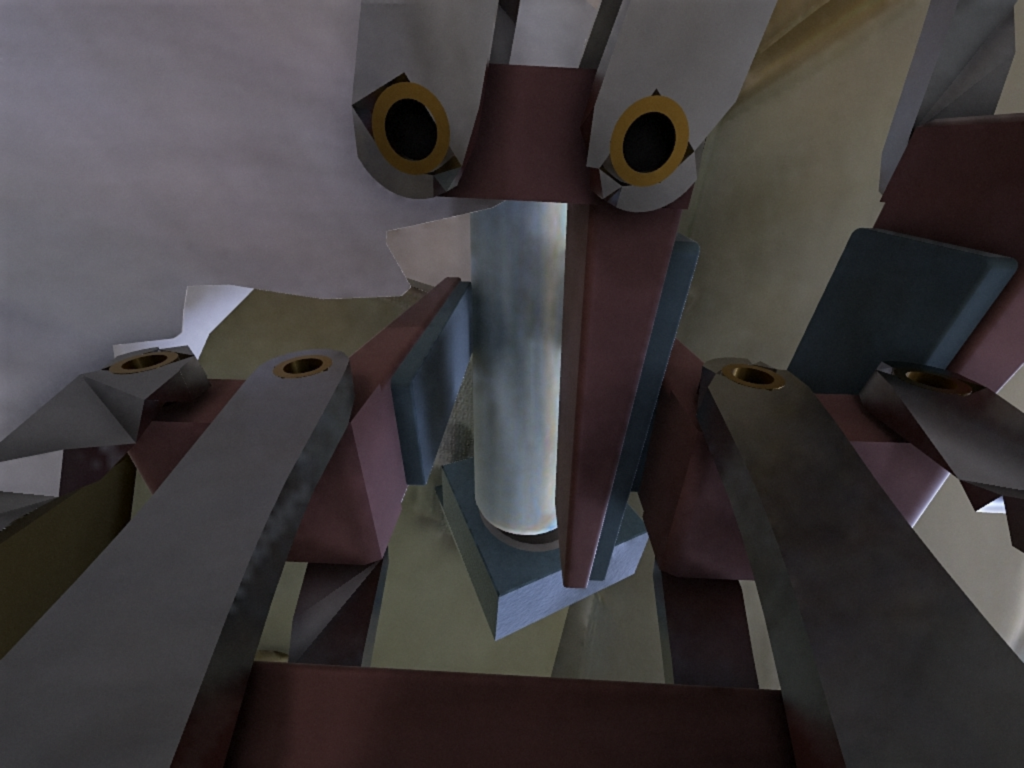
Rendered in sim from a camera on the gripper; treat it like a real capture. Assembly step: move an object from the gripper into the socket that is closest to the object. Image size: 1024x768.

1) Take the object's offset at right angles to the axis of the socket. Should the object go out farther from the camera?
Yes
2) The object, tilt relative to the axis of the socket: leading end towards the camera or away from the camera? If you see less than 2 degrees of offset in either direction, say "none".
towards
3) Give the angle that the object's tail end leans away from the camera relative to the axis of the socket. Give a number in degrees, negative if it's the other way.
9
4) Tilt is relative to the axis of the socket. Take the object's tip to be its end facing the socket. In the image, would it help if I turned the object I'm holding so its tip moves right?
No
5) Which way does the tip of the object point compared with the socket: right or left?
Right
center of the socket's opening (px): (532, 502)
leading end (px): (525, 500)
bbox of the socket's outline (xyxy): [485, 469, 578, 544]
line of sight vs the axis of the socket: 41 degrees
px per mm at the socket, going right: 2.5
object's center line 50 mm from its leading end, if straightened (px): (540, 383)
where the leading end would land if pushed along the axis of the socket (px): (523, 522)
